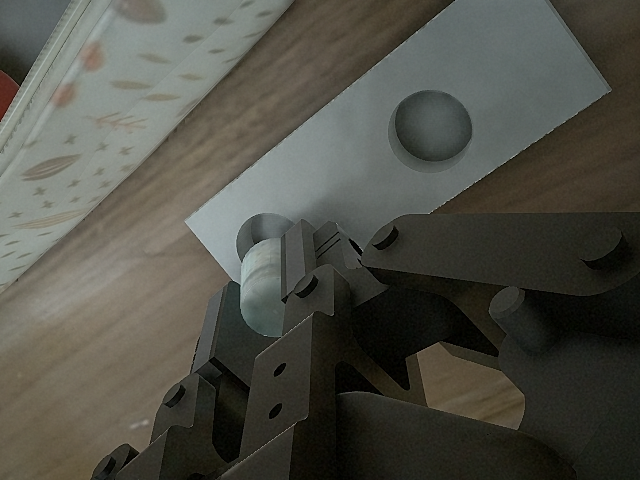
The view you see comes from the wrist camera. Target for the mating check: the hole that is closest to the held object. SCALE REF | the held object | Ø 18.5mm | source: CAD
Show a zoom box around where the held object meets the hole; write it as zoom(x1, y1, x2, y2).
zoom(180, 170, 360, 350)
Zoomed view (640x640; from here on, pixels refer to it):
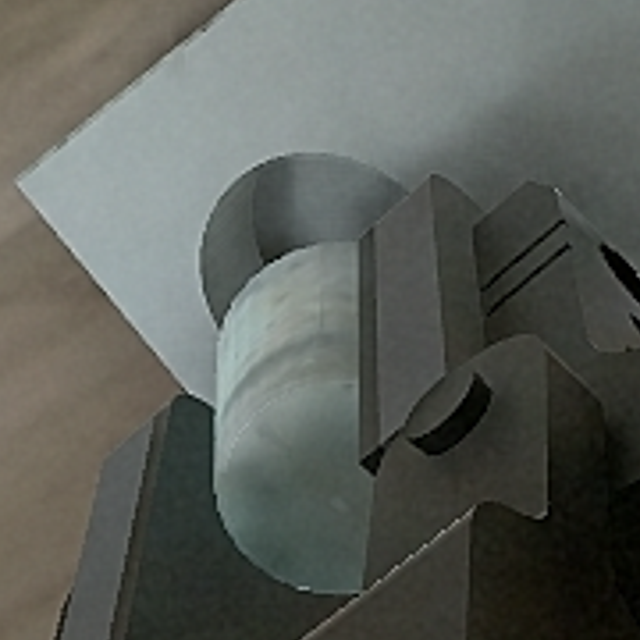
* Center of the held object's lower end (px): (347, 362)
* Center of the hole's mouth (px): (324, 278)
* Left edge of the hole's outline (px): (199, 267)
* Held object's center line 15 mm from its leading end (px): (342, 454)
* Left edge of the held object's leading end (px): (217, 364)
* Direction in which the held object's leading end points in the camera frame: [-0.04, -0.36, 0.93]
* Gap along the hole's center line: 9 mm
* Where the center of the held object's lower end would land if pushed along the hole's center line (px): (381, 317)

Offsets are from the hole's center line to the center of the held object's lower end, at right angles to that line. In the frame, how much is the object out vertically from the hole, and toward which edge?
3 mm, toward the bottom edge

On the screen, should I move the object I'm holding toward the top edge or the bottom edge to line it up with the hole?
top

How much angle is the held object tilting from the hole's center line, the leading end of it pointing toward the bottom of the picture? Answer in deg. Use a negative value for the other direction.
-1

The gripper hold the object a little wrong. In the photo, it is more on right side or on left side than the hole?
Right side

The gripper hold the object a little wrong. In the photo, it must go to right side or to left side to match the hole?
Left side
